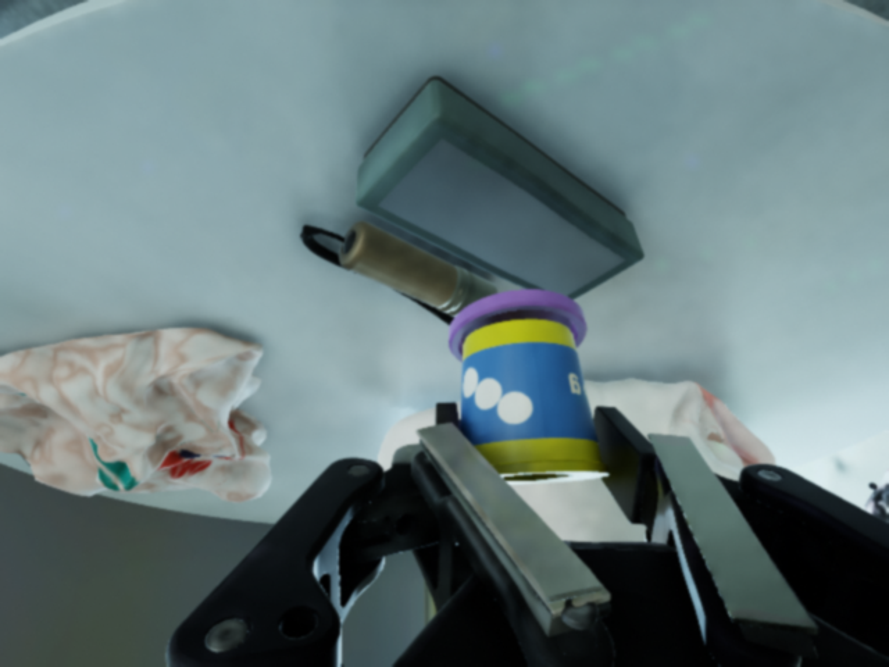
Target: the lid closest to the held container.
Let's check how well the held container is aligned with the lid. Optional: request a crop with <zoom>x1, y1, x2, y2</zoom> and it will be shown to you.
<zoom>350, 230, 670, 550</zoom>
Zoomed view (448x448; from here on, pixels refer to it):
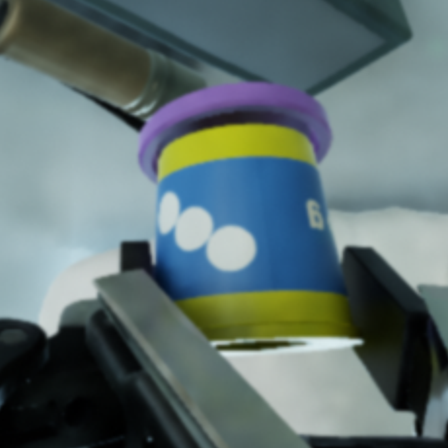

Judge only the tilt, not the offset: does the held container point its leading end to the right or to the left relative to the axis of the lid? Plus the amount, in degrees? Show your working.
Leading end at (233, 152)
30 mm back along its center line: (245, 272)
If it were straight, that would be at (248, 266)
The difference has a component of 4.4 px to the left
At about 4.39 px/mm, that's 4.4 / 4.39 = 1.0 mm
Its rear end leans asin(1.0 / 30) = 2° that way, so its leading end points to the right
Answer: 2 degrees right

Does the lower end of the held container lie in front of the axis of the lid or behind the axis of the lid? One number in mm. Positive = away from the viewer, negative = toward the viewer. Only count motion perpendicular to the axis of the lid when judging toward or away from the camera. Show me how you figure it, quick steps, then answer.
Leading end at (233, 152), lid at (234, 156)
Gap along the axis ≈ 4.8 mm
Pushed straight in, it lands at (231, 135)
Its miss has a component of 20.8 px toward the viewer
Scale that way ≈ 1.93 px/mm
Offset = 20.8 / 1.93 = 10.8 mm
Answer: -10.8

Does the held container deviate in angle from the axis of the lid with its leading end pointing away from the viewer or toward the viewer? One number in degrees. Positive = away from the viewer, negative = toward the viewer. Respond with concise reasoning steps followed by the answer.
Leading end at (233, 152)
30 mm back along its center line: (245, 272)
If it were straight, that would be at (248, 266)
The difference has a component of 7.8 px away from the viewer
At about 1.51 px/mm, that's 7.8 / 1.51 = 5.2 mm
Its rear end leans asin(5.2 / 30) = 10° that way, so its leading end points toward the viewer
Answer: -10

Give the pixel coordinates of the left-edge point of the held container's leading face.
(158, 159)

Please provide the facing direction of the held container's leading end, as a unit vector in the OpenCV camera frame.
[-0.03, -0.93, 0.36]

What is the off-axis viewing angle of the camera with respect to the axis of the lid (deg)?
61

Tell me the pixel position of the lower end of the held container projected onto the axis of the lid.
(236, 172)
